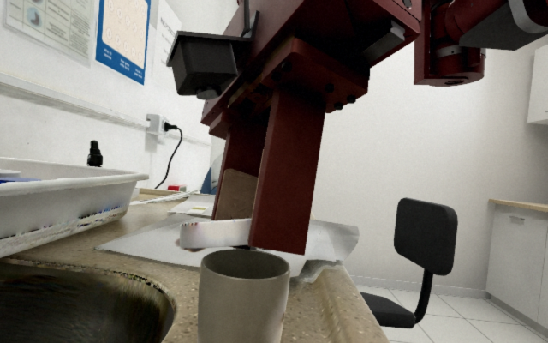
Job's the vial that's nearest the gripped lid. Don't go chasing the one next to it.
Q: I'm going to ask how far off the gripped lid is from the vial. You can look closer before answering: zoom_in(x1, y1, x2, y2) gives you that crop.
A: zoom_in(110, 110, 320, 320)
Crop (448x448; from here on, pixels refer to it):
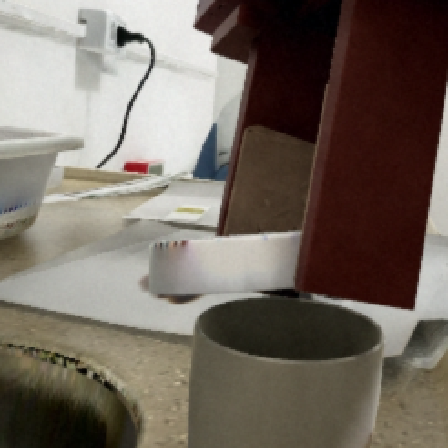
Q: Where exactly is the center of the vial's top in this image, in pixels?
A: (291, 324)
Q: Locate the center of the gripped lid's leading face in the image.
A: (256, 283)
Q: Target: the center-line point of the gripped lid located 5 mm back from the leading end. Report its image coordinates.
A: (255, 259)
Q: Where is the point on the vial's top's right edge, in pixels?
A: (385, 330)
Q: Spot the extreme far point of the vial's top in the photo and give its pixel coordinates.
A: (291, 296)
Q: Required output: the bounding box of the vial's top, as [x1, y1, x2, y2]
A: [194, 296, 385, 362]
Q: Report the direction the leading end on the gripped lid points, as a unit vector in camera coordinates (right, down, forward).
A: [0.06, 0.98, -0.17]
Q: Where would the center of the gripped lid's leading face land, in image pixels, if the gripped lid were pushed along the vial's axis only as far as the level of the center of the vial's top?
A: (253, 317)
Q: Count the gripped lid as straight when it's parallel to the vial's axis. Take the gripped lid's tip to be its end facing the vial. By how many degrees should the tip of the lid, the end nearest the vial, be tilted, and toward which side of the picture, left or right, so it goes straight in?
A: 8° to the left
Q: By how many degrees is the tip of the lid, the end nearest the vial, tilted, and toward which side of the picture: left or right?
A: 8° to the right
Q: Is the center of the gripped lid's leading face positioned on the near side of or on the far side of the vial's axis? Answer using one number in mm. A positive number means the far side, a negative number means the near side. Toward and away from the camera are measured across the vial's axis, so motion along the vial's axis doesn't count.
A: 2.5
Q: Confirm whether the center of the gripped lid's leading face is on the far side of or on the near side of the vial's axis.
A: far side
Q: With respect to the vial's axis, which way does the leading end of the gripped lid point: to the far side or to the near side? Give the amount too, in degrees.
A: 12° to the near side
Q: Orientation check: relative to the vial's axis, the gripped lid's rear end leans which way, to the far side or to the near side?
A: far side
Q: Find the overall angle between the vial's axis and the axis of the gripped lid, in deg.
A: 14
